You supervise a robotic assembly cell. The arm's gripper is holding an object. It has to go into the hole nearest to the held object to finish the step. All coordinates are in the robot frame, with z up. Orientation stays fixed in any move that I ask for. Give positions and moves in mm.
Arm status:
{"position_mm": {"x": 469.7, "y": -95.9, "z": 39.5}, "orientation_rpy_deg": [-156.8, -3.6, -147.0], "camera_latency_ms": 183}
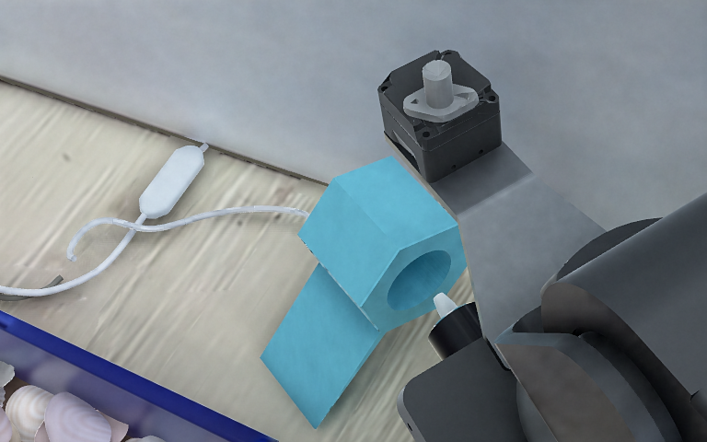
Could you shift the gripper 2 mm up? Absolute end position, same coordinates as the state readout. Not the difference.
{"x": 469.7, "y": -95.9, "z": 41.5}

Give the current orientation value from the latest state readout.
[-156.8, -3.6, -147.0]
